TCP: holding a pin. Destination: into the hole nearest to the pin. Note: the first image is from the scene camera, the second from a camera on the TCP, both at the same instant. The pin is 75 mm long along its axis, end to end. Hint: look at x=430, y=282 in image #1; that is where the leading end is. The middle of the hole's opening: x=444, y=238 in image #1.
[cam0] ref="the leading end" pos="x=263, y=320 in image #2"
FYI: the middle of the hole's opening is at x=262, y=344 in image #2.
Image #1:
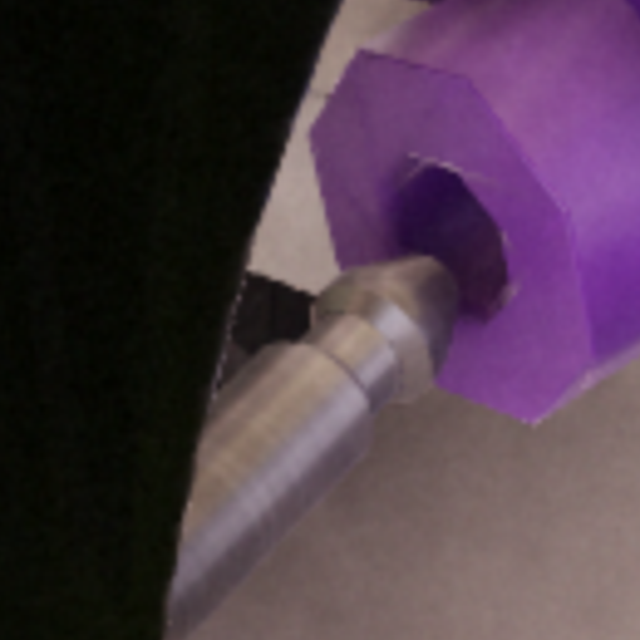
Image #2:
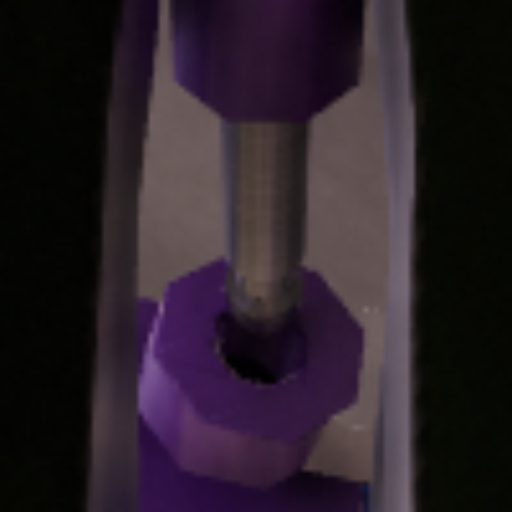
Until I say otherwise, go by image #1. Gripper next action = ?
Swing the pin's back end 9.6° toward the top of the picture and 8.8° to the far side, pivoting on its leading end. Move the pin 2 mm toward the top of the picture and 1 mm to the near side. Then guide it straight in.
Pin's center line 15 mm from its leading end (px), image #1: x=278, y=437
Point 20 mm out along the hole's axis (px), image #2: x=307, y=239
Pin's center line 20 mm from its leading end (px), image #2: x=265, y=195
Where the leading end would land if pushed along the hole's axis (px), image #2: x=259, y=330
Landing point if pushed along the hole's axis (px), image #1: x=456, y=266
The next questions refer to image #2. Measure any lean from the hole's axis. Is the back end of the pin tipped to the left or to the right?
left
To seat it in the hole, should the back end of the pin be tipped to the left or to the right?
right
